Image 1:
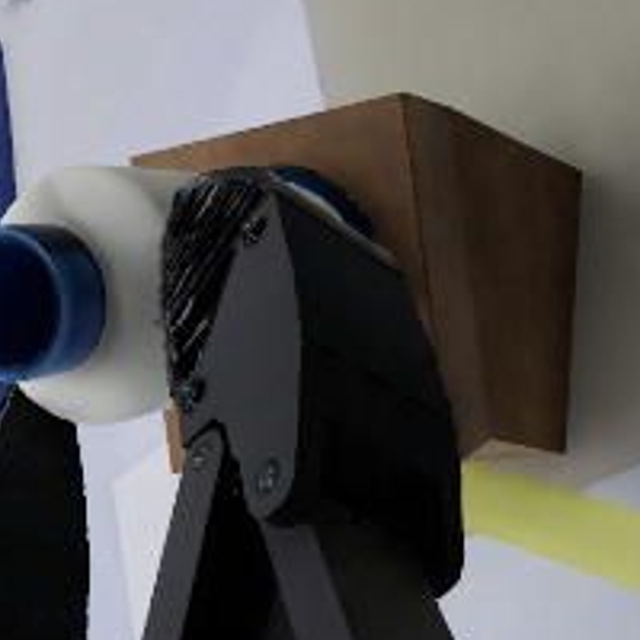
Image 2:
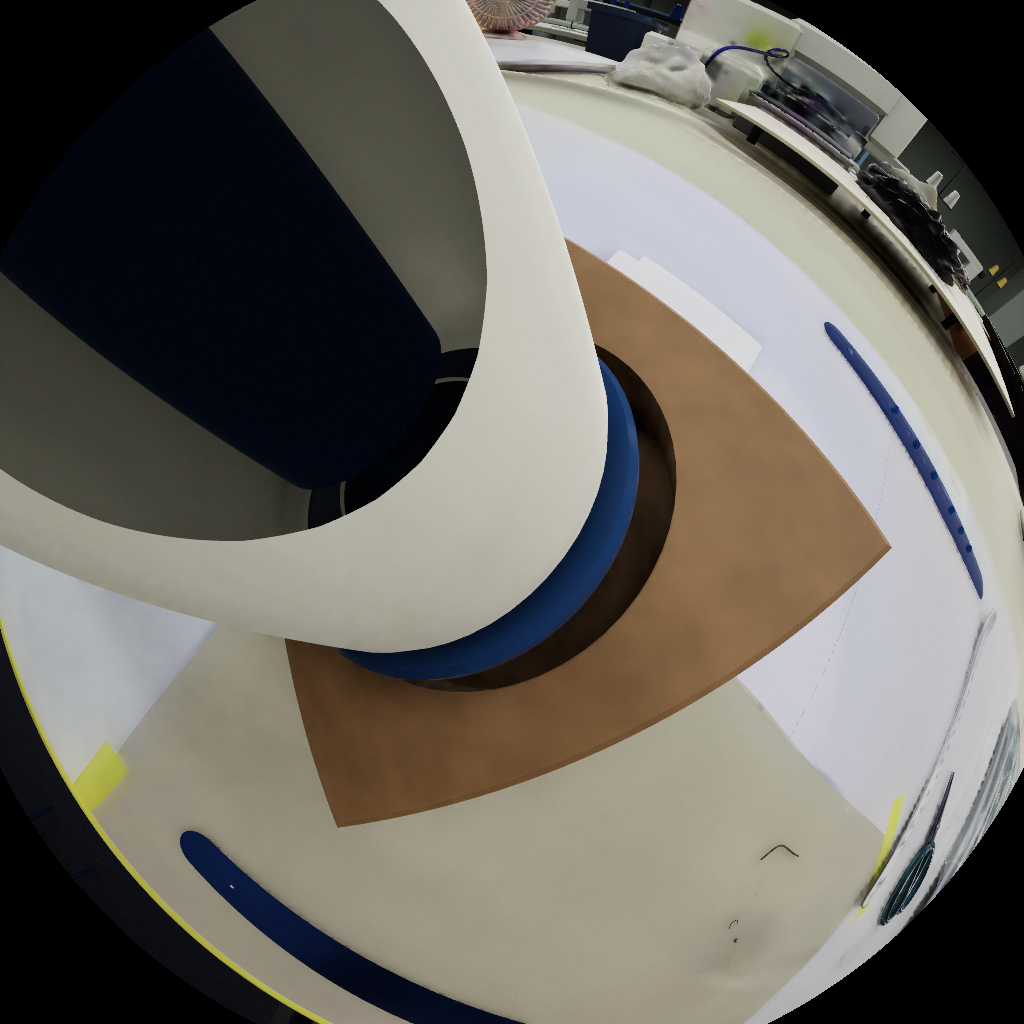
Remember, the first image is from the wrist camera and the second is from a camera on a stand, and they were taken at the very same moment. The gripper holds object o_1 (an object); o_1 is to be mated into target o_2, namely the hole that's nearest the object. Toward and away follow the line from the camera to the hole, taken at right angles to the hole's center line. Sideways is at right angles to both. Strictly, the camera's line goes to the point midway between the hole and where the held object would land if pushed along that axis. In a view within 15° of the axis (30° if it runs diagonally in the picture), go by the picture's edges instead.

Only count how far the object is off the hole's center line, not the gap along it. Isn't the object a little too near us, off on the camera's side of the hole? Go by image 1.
Yes
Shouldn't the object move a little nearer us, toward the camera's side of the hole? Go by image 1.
No
